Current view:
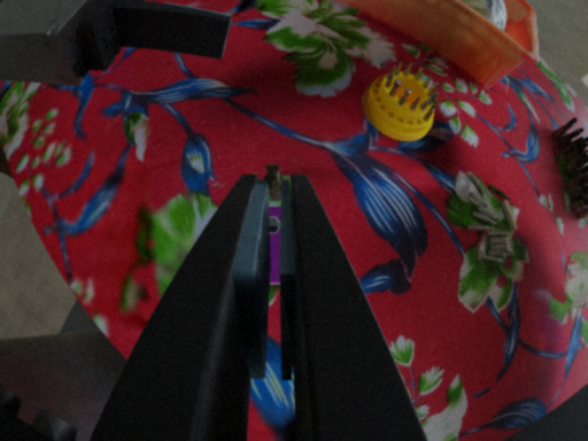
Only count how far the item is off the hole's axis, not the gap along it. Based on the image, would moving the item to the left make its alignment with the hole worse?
No
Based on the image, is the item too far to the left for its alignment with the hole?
No
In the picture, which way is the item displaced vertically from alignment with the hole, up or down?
Up
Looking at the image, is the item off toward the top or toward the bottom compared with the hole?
It's off toward the top of the image.
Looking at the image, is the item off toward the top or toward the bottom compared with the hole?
It's off toward the top of the image.
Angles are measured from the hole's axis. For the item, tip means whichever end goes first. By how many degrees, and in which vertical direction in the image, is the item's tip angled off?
5° up
